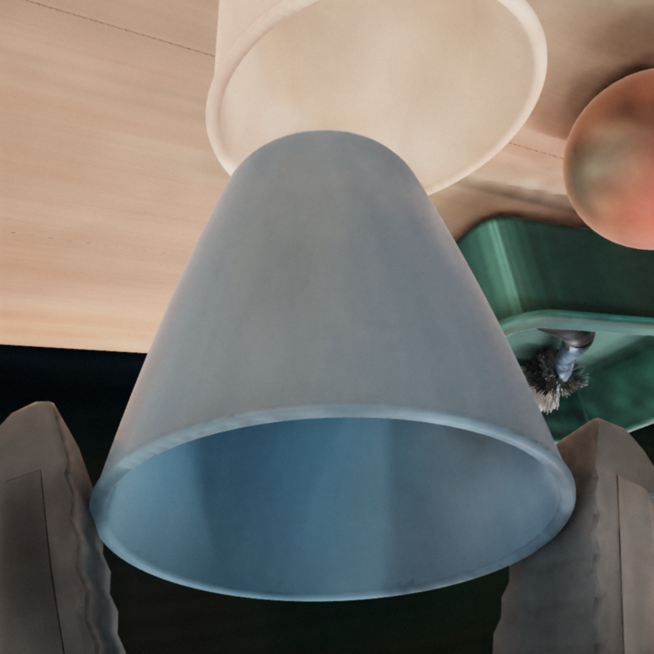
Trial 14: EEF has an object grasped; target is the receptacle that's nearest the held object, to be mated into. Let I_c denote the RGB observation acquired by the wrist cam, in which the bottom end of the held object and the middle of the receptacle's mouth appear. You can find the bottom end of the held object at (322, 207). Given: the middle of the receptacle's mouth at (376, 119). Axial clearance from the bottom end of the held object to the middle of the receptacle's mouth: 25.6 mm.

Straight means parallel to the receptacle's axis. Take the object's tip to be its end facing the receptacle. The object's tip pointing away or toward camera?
away

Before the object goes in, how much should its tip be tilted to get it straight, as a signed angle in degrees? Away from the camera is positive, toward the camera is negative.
-15°

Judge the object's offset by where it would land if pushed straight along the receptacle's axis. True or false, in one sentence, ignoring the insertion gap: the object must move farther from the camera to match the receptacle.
True, it must move farther from the camera.

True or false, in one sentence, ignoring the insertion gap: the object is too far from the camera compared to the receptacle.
False, it is not too far from the camera.

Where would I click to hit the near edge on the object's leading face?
(303, 127)

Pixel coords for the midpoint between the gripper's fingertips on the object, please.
(334, 418)

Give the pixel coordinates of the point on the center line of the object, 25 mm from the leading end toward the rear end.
(324, 283)

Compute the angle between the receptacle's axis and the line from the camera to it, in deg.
51°

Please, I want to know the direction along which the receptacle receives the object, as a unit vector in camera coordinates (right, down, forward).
[-0.15, -0.91, 0.40]

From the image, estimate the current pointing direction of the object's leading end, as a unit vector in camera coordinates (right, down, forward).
[-0.03, -0.79, 0.61]

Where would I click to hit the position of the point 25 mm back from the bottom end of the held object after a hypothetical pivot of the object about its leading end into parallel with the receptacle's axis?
(337, 297)

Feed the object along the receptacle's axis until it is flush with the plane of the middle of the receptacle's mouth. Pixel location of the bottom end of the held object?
(308, 126)

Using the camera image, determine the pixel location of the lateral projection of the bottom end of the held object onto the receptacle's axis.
(394, 199)

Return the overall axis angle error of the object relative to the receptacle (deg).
16°
